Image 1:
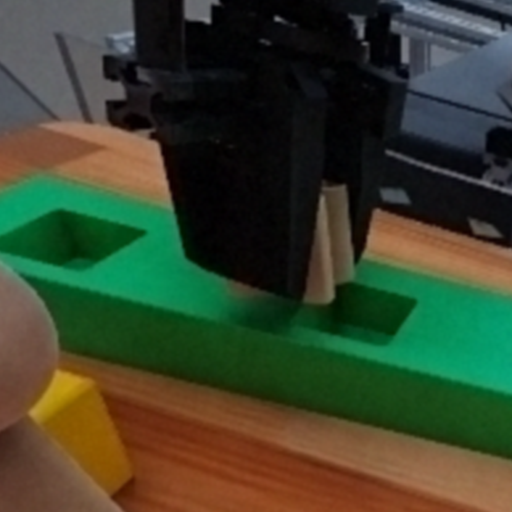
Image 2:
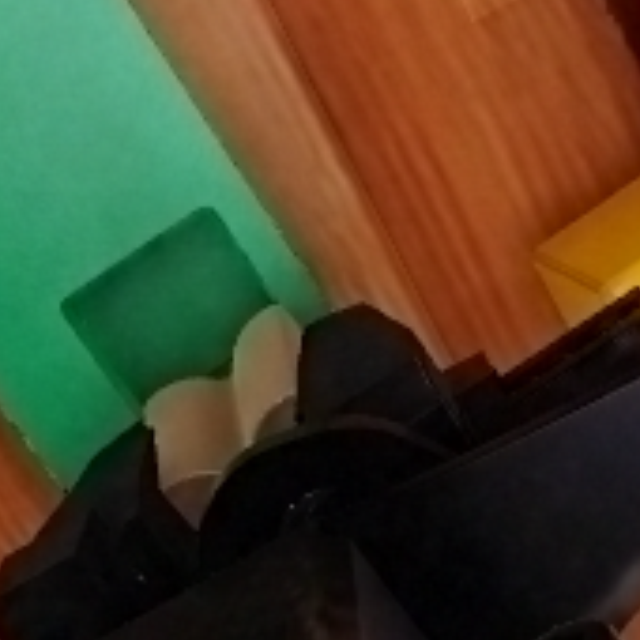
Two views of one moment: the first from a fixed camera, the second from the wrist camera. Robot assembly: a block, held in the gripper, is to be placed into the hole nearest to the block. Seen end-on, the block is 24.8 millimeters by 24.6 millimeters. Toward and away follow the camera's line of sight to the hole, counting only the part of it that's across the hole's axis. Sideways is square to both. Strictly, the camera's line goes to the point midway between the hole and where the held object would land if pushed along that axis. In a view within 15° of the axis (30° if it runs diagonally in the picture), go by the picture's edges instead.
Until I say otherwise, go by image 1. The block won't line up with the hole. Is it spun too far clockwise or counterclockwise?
It's spun 8° too far counterclockwise.
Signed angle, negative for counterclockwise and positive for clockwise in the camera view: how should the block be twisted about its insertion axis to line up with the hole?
8°
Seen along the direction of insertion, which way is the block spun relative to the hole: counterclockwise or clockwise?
It's spun counterclockwise.
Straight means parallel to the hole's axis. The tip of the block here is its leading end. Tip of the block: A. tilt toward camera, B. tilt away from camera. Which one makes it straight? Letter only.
B
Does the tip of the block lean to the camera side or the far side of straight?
It leans to the camera side, by 12°.
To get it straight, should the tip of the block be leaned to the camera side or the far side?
Lean it 12° to the far side.
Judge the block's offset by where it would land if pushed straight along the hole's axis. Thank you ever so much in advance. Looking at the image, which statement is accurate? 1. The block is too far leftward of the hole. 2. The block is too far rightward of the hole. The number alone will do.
1
